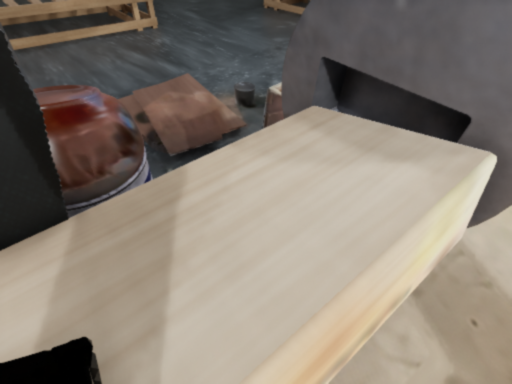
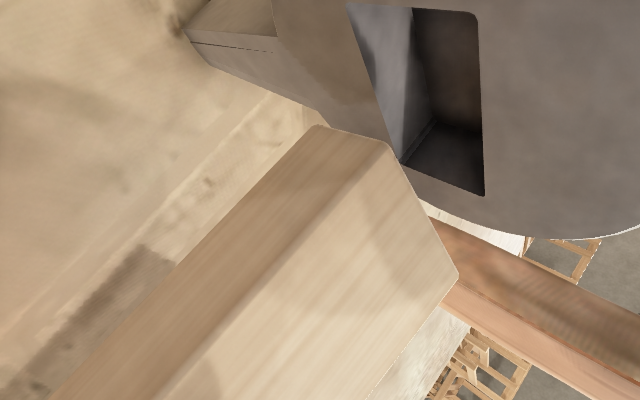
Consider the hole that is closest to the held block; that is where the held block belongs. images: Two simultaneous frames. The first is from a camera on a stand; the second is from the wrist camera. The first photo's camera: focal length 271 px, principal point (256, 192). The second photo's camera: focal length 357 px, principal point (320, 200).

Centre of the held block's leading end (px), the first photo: (379, 162)
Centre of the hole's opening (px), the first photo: (370, 120)
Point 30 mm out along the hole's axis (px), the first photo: (306, 153)
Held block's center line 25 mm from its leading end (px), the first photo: (314, 206)
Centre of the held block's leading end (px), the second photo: (393, 203)
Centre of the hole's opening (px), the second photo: (424, 114)
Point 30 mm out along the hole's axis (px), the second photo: (338, 224)
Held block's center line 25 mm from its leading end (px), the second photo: (322, 286)
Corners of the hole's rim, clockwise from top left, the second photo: (343, 1), (477, 12), (485, 198), (399, 163)
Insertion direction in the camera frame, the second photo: [0.62, -0.76, 0.21]
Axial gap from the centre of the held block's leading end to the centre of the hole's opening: 15.7 mm
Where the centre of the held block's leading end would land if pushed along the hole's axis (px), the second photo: (430, 153)
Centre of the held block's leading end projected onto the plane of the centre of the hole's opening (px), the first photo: (408, 142)

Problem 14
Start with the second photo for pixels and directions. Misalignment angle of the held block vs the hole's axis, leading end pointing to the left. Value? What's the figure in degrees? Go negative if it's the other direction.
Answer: -3

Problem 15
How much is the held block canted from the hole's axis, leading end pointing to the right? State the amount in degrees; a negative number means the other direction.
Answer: 3

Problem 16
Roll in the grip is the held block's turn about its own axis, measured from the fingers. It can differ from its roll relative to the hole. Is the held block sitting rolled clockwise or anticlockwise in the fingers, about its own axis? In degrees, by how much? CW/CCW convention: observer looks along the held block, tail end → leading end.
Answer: 0°

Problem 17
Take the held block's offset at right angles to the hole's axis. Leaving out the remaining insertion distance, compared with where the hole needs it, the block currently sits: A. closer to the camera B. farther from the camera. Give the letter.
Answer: B

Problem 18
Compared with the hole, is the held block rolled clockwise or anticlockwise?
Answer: Anticlockwise

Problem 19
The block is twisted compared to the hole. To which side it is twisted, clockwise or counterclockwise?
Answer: Counterclockwise

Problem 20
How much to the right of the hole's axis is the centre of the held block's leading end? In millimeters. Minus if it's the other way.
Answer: 6.3

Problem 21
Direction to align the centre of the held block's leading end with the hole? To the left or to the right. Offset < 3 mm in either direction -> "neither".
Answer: Left

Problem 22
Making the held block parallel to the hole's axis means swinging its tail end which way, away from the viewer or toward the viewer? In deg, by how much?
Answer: Toward, 1°
